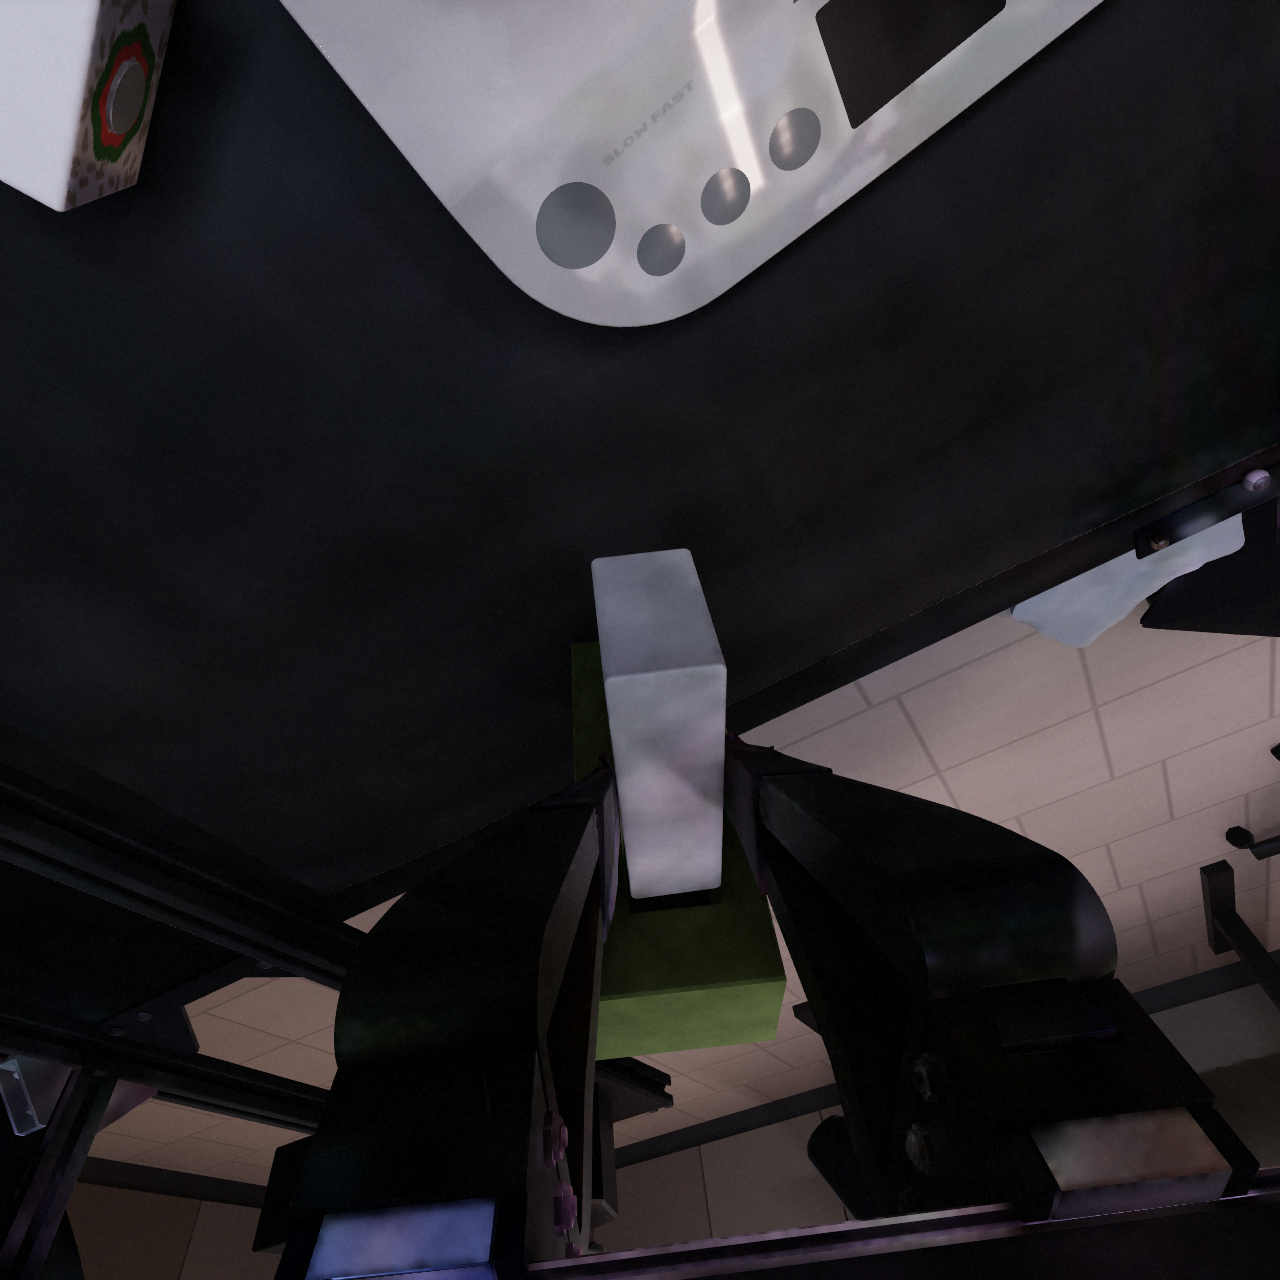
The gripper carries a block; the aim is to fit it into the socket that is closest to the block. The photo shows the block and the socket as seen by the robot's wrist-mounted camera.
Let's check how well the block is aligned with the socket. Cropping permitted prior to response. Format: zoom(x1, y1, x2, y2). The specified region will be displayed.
zoom(420, 530, 980, 1090)
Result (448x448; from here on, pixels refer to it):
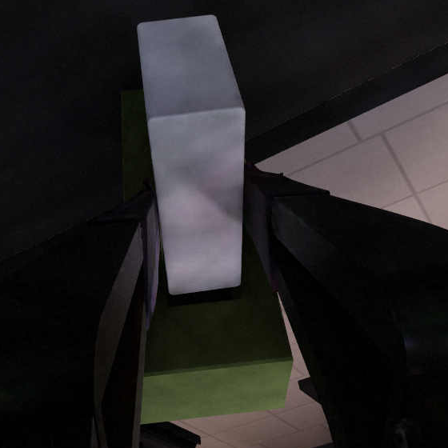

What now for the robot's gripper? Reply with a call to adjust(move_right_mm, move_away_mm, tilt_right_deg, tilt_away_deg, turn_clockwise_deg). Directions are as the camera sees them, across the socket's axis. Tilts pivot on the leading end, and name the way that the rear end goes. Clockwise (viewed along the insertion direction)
adjust(-0.2, -2.1, 1, -1, 2)

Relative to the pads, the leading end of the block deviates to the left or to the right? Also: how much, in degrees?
right, 1 degree

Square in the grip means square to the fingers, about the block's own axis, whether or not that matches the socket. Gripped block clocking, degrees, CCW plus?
+2°

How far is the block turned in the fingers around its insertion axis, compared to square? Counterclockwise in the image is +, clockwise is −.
2°

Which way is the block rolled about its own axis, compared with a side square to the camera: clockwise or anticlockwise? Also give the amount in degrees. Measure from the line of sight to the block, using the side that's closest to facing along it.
anticlockwise, 5 degrees

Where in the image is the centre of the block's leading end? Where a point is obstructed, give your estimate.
(196, 237)

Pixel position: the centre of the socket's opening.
(196, 245)

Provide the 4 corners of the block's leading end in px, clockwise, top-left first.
(157, 195), (219, 187), (241, 286), (169, 296)

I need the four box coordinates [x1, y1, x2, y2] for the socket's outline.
[157, 193, 241, 306]

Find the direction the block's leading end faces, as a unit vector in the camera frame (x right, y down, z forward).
[0.06, 0.76, 0.64]

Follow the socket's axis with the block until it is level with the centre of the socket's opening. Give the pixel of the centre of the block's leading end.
(196, 239)

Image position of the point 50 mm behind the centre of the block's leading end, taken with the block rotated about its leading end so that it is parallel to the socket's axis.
(191, 121)

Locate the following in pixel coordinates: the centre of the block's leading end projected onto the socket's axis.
(196, 243)

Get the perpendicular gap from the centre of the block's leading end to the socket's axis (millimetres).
2.1 mm
